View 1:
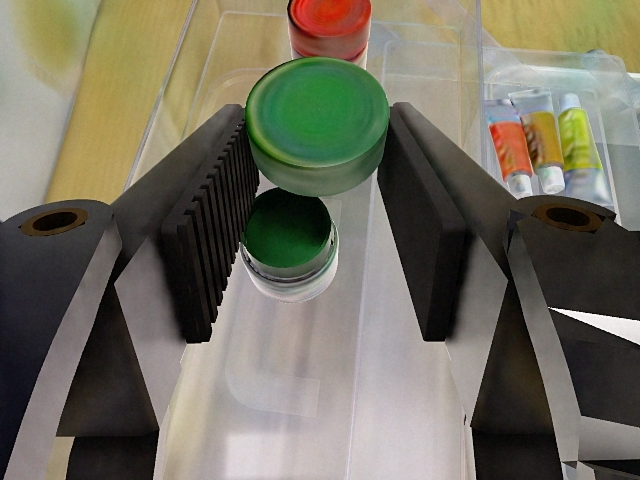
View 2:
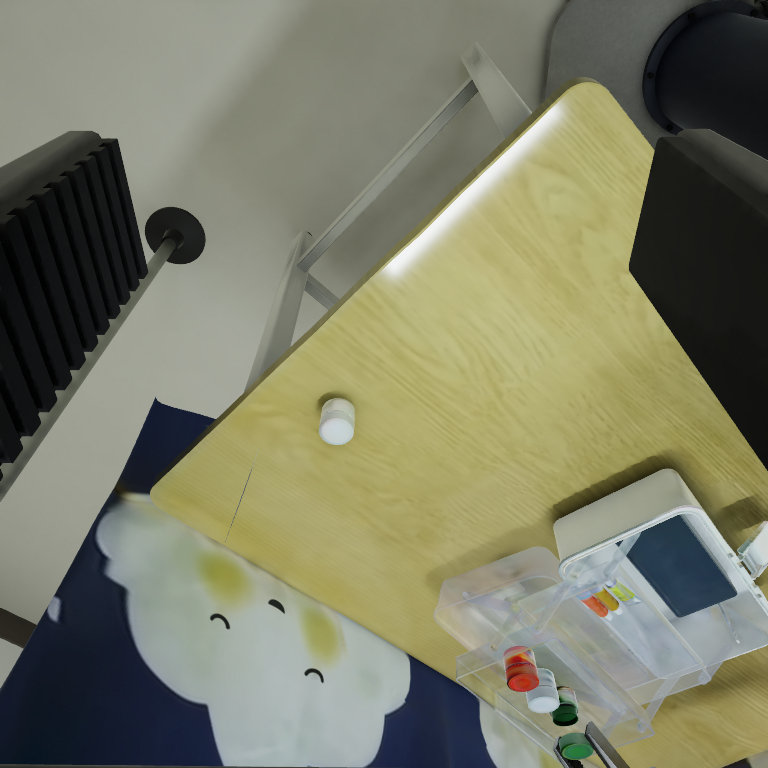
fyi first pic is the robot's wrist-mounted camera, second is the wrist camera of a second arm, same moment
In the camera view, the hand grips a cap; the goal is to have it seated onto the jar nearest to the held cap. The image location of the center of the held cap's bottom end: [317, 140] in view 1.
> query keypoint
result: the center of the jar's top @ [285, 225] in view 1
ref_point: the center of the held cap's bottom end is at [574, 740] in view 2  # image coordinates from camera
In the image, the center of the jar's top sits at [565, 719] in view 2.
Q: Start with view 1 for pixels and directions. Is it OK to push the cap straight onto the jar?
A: Not yet. Shift the cap 12 mm to the left and 8 mm toward the viewer. Then push it straight on.
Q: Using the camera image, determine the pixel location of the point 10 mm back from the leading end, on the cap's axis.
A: [316, 112]
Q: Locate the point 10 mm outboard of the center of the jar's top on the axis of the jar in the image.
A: [282, 209]
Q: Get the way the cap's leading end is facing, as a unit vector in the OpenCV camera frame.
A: [0.02, 0.43, 0.90]
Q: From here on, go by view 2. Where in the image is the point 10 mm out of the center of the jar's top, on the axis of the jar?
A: [567, 729]
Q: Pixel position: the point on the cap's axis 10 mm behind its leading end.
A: [577, 750]
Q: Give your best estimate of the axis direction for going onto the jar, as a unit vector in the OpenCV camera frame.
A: [0.01, -0.57, 0.82]
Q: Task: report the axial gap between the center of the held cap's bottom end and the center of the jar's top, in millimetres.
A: 29 mm
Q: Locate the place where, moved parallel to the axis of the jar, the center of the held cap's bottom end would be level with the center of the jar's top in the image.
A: [568, 713]
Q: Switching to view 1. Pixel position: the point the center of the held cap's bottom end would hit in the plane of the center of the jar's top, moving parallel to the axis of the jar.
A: [320, 198]
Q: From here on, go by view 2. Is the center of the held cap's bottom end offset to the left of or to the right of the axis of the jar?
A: Right
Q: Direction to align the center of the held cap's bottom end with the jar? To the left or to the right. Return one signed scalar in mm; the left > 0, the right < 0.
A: +5
